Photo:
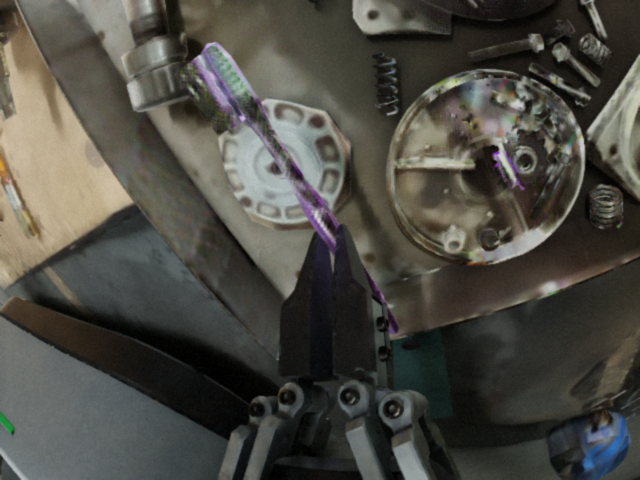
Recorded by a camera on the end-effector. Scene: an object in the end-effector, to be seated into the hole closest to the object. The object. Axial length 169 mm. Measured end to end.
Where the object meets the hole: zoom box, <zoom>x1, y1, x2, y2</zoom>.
<zoom>360, 280, 460, 380</zoom>
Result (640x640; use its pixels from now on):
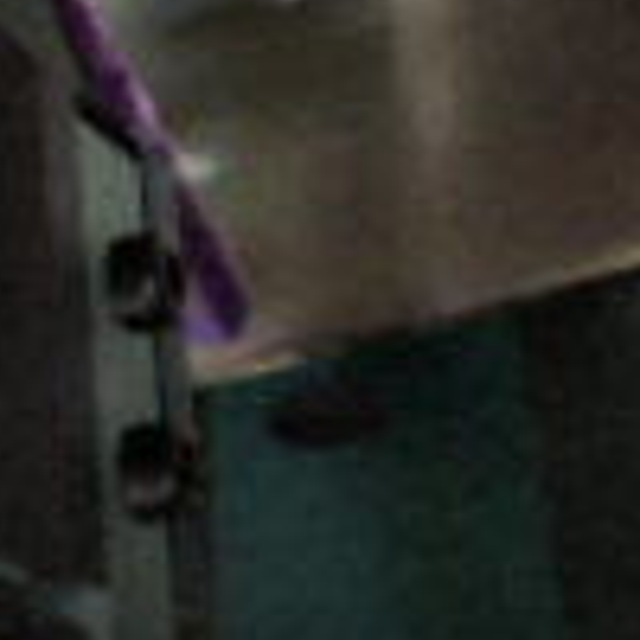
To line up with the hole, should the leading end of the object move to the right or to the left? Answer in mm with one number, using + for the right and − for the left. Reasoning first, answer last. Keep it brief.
Leading end at (222, 338), hole at (321, 418)
Gap along the axis ≈ 15.3 mm
Pushed straight in, it lands at (255, 431)
Its miss has a component of 66.6 px to the left
Scale that way ≈ 10.34 px/mm
Offset = 66.6 / 10.34 = 6.4 mm
Answer: 6.4
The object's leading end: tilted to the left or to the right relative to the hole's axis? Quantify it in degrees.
right, 7°
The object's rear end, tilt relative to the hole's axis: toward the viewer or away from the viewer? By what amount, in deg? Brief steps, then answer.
If it were straight, the object would be seen about 40° from end-on
It's seen about 34° from end-on
Its rear end leans 40 - 34 = 6° toward the viewer, so its leading end points away from the viewer
Answer: toward, 6°
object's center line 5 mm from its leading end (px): (205, 312)
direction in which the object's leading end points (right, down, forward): [0.47, 0.68, 0.56]
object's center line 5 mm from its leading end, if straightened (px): (210, 305)
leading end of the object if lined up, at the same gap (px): (291, 323)
